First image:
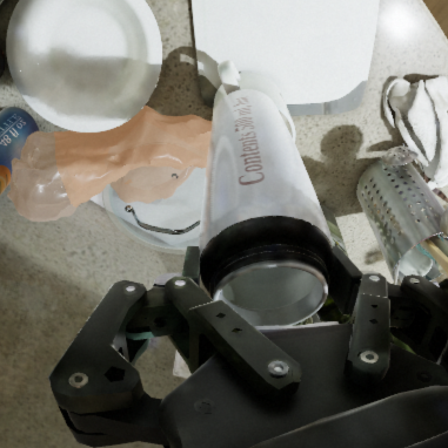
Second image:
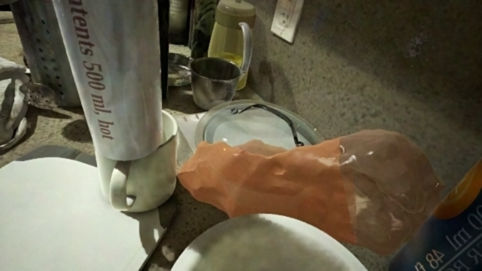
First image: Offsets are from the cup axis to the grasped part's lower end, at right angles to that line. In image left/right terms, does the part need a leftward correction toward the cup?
No

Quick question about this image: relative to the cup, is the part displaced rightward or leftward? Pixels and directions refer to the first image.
It's displaced leftward.

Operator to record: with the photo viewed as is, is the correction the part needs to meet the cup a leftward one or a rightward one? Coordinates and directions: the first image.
Rightward

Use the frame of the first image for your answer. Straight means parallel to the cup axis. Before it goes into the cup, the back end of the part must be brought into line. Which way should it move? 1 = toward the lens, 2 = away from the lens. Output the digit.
2

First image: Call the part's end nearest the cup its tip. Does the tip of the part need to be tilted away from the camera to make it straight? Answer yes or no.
no

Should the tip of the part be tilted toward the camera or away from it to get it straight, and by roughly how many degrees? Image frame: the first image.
Toward the camera, 4°

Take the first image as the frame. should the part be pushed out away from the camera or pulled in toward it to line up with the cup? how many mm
pushed out away from the camera, 24.6 mm
